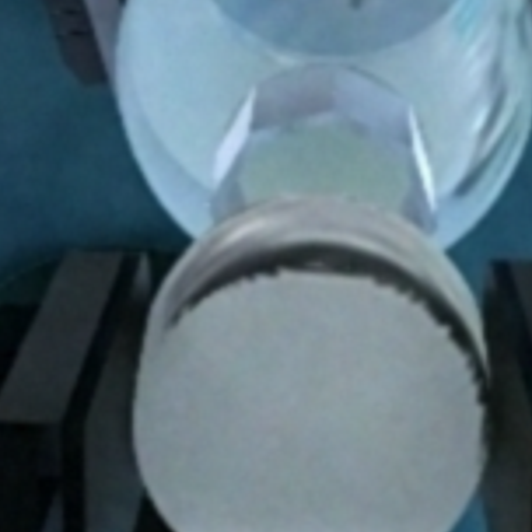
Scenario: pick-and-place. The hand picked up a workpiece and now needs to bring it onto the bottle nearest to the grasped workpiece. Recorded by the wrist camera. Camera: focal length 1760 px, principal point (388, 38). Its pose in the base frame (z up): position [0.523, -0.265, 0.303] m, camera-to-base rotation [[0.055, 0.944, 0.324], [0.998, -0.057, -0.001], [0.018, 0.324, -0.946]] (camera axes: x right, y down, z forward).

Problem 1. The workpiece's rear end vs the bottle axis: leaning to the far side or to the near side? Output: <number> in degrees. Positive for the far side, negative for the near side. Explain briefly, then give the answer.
If it were straight, the workpiece would be seen about 29° from end-on
It's seen about 22° from end-on
Its rear end leans 29 - 22 = 7° to the near side, so its leading end points to the far side
Answer: -7
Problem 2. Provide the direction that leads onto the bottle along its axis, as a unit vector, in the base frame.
[0.00, 0.00, -1.00]
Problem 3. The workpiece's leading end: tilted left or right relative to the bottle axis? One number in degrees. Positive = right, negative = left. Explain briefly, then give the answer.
Leading end at (314, 344)
10 mm back along its center line: (313, 388)
If it were straight, that would be at (312, 399)
The difference has a component of 1.2 px right
At about 11.43 px/mm, that's 1.2 / 11.43 = 0.1 mm
Its rear end leans asin(0.1 / 10) = 1° that way, so its leading end points left
Answer: -1
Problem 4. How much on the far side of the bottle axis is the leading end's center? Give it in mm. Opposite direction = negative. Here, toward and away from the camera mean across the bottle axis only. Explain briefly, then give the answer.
Leading end at (314, 344), bottle at (322, 217)
Gap along the axis ≈ 33.8 mm
Pushed straight on, it lands at (321, 195)
Its miss has a component of 21.3 px to the near side
Scale that way ≈ 8.21 px/mm
Offset = 21.3 / 8.21 = 2.6 mm
Answer: -2.6
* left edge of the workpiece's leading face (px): (152, 338)
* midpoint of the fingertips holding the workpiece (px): (314, 387)
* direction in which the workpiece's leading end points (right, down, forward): [-0.03, -0.22, 0.98]
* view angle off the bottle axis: 25 degrees
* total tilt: 6 degrees
